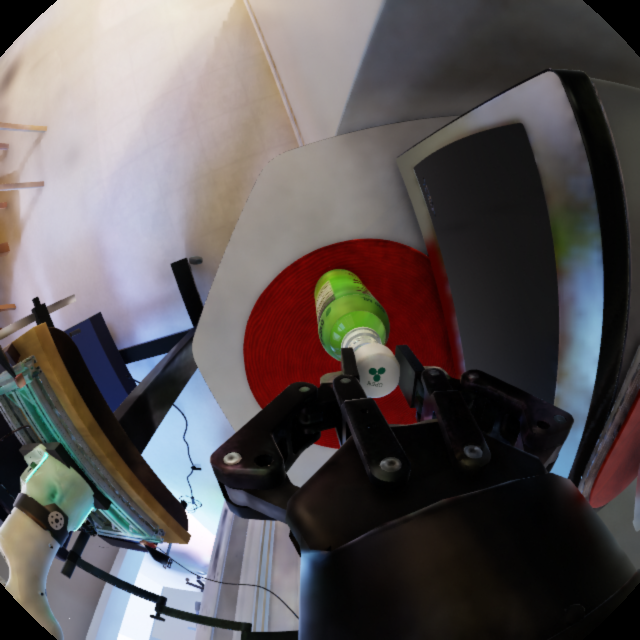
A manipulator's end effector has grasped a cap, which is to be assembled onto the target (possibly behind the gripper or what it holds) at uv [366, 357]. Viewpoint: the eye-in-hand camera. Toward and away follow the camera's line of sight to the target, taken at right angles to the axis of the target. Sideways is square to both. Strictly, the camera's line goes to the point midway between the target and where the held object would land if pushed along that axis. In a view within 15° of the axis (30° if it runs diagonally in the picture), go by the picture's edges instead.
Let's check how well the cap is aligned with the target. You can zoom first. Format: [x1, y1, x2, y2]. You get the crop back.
[310, 300, 440, 430]
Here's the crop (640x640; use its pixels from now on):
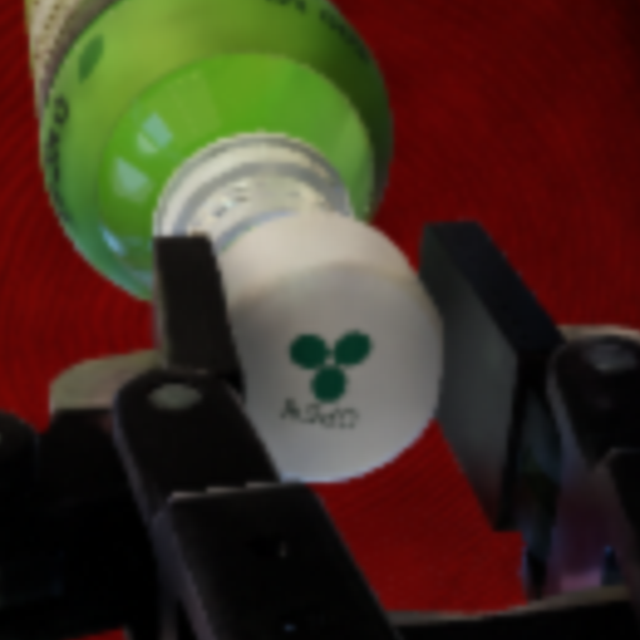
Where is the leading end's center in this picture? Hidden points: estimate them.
(305, 319)
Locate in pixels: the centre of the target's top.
(277, 285)
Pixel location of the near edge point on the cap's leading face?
(263, 219)
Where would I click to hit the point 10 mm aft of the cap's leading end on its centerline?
(319, 351)
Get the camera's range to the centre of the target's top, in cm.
21.0 cm
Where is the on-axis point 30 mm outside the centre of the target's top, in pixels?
(319, 389)
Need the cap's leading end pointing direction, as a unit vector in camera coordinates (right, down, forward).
[0.00, -0.25, 0.97]
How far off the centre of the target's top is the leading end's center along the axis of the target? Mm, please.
27.2 mm
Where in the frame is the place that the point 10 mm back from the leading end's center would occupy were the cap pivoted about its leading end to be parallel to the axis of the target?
(322, 358)
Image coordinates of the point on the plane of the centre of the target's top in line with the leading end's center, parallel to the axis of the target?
(267, 231)
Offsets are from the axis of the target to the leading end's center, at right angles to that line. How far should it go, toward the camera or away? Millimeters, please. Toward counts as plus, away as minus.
-9.0 mm
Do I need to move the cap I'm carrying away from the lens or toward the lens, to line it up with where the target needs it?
I need to move it away from the lens.
